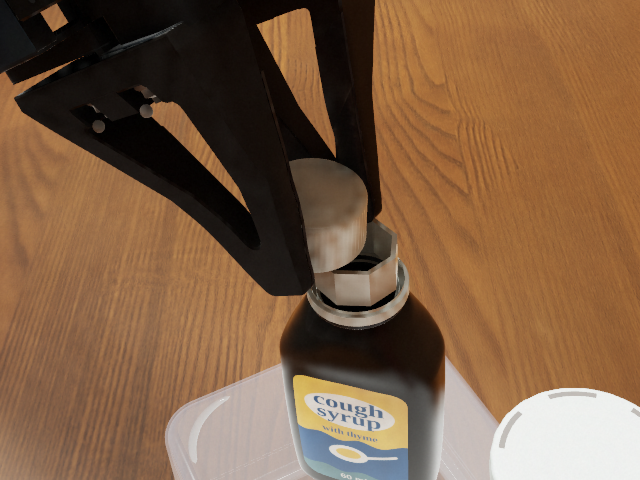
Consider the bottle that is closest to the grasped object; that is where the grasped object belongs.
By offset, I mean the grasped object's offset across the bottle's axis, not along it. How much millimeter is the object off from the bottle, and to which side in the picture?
11.5 mm to the left
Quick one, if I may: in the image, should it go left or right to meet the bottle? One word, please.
right
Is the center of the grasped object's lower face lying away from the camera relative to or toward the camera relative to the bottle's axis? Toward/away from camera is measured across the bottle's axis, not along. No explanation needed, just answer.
Away
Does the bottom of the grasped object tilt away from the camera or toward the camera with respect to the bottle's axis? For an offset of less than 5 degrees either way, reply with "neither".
neither
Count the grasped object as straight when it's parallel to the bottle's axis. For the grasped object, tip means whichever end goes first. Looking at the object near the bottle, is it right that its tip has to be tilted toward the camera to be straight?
Yes
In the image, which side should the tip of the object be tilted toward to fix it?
Right
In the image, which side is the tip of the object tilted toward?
Left
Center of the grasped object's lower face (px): (312, 233)
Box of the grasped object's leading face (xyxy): [258, 196, 366, 273]
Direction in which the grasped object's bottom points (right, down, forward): [-0.02, 0.70, 0.71]
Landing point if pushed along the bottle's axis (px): (313, 243)
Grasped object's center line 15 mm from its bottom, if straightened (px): (307, 191)
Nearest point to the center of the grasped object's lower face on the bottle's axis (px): (354, 234)
